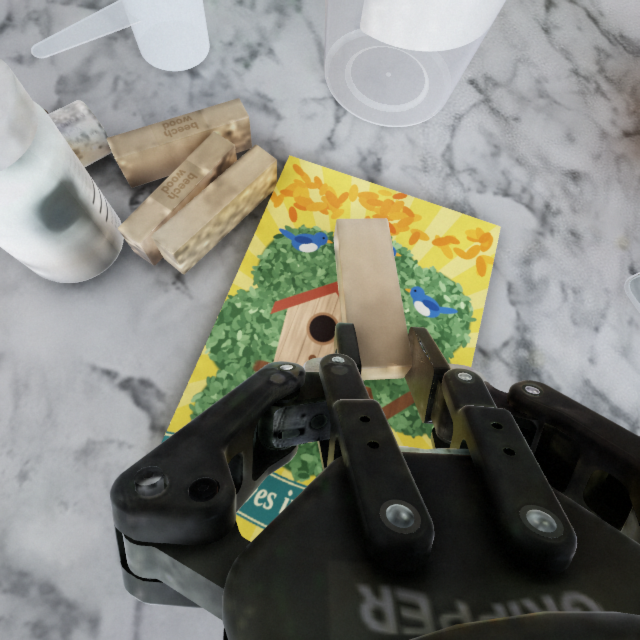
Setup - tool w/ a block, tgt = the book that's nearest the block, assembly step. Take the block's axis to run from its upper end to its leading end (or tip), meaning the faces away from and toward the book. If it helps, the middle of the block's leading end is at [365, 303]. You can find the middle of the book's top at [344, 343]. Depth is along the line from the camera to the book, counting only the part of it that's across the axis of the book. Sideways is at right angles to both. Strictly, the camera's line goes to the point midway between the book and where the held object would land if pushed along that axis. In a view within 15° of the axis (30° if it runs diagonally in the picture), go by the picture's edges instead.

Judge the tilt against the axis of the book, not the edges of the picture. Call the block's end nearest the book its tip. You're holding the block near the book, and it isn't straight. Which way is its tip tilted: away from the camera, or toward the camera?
toward

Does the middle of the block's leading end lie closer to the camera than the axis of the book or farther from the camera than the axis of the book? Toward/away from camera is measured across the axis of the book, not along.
farther

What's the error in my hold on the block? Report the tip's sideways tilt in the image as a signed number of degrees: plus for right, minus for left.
5°

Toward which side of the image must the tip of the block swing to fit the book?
Left

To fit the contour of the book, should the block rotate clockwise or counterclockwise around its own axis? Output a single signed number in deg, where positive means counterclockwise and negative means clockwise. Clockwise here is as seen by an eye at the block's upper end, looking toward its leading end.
-21

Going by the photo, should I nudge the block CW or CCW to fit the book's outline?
Nudge it 21° CW.

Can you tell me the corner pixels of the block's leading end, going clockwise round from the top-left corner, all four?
[333, 238], [381, 238], [404, 379], [346, 381]

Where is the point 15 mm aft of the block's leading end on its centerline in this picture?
[371, 285]

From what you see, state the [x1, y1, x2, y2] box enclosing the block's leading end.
[333, 238, 404, 381]

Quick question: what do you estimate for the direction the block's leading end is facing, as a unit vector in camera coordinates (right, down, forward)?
[-0.07, 0.46, 0.89]

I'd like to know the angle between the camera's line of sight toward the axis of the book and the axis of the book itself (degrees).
17°

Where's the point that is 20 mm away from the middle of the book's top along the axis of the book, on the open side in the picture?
[351, 332]

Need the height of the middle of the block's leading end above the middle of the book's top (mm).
22.5 mm

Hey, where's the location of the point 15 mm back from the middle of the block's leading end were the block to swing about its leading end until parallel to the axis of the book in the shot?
[372, 290]

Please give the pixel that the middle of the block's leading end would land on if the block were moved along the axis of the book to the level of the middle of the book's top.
[357, 318]

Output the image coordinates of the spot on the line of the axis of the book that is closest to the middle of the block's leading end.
[352, 331]

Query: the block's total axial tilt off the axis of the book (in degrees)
9°
